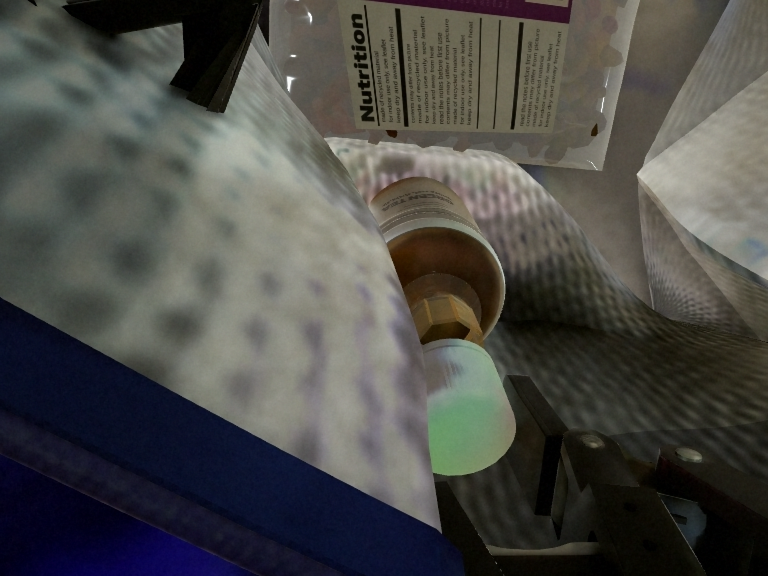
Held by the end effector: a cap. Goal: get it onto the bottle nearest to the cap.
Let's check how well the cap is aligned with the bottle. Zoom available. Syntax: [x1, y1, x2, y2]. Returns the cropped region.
[290, 250, 540, 500]
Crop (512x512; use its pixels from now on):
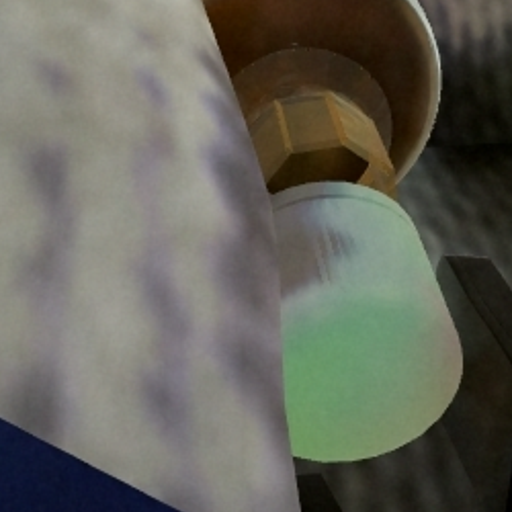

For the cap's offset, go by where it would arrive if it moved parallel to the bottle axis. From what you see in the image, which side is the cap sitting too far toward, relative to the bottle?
The left

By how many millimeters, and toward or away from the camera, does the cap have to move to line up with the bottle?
3 mm away from the camera.

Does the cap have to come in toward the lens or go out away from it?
out

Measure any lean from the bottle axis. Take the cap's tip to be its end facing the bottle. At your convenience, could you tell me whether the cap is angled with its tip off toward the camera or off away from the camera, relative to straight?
Toward

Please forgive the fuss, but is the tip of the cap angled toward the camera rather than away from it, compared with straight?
Yes
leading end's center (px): x=317, y=264
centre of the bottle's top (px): x=324, y=207
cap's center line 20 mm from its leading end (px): x=337, y=364
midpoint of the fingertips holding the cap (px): x=323, y=317
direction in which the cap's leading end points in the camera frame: [-0.04, -0.53, 0.85]
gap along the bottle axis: 23 mm
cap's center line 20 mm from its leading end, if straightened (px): x=334, y=340
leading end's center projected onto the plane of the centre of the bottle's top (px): x=301, y=195
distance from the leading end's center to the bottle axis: 5 mm
